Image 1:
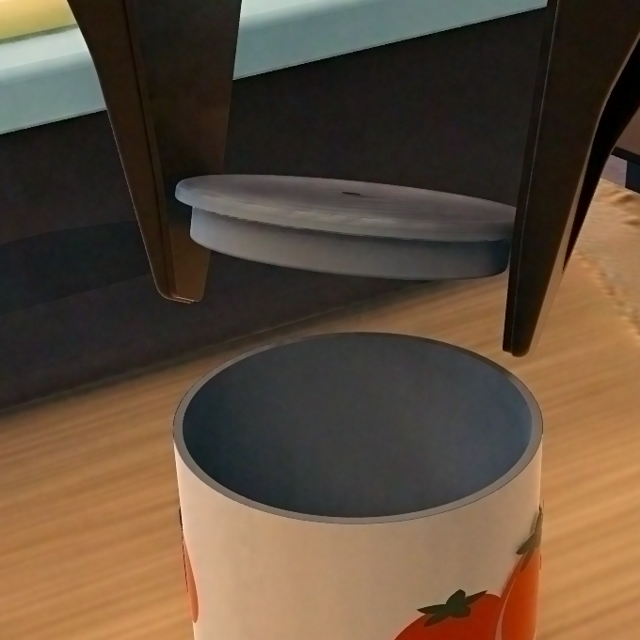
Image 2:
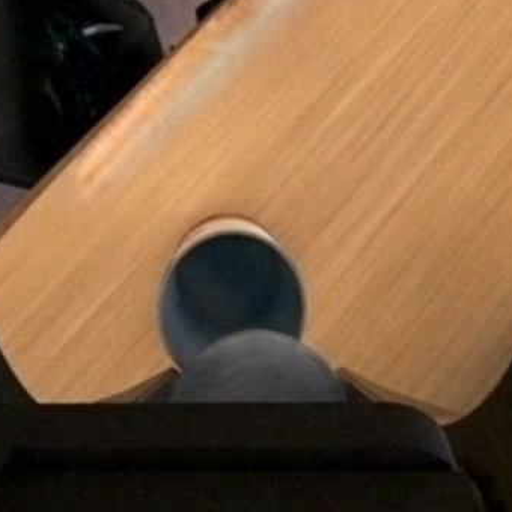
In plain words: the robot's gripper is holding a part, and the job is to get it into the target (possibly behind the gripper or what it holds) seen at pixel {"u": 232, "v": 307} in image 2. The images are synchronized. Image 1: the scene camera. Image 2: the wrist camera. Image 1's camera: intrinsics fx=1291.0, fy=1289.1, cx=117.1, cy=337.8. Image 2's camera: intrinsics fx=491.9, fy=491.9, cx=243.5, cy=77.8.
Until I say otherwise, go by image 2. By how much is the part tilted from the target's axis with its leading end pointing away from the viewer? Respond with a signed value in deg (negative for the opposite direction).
-16.8
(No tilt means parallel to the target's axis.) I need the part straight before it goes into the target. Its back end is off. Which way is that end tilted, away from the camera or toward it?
Away from the camera.
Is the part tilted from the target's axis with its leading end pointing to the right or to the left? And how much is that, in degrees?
6.5° right
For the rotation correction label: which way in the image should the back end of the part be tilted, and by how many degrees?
Right, 6.5°
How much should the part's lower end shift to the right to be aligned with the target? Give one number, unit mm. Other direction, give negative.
-2.7
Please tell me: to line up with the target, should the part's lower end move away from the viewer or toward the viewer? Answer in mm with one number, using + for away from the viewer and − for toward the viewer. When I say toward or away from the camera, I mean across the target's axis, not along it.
-21.0
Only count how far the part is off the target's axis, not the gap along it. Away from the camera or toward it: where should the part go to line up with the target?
Toward it
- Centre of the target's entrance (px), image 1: [353, 416]
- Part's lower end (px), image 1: [345, 250]
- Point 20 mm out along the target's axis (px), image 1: [348, 268]
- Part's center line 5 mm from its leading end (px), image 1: [350, 212]
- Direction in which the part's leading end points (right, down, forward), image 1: [-0.08, 0.97, 0.23]
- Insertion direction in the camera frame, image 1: [0.11, 0.88, 0.46]
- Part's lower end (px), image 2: [257, 402]
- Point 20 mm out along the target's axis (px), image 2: [234, 327]
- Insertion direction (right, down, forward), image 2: [-0.06, 0.20, 0.98]
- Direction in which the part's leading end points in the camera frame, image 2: [0.01, -0.11, 0.99]
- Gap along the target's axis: 12.7 mm
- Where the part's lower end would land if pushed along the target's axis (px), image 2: [253, 382]
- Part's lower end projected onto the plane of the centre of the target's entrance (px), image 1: [348, 335]
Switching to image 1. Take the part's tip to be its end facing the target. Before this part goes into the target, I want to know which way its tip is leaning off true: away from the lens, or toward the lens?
Toward the lens
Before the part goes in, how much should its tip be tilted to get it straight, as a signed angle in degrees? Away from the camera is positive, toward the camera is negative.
+16.0°
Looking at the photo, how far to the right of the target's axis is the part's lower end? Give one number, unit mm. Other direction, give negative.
-0.3
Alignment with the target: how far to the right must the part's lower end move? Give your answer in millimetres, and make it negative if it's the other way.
0.3
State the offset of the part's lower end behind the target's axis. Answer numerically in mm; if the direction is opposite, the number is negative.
21.2
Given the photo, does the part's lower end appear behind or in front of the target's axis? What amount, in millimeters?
21.2 mm behind
